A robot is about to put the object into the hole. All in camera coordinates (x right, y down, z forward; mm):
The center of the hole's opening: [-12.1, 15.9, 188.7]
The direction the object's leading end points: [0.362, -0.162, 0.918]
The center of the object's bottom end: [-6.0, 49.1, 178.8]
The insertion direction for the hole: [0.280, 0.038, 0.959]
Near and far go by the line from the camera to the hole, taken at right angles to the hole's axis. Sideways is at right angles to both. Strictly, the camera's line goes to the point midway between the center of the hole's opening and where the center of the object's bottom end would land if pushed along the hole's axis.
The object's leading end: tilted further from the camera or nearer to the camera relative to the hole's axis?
nearer
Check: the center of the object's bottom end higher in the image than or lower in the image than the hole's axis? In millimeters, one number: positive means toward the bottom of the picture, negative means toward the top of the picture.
34.2
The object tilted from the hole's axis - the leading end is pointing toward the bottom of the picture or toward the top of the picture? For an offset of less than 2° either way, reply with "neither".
up
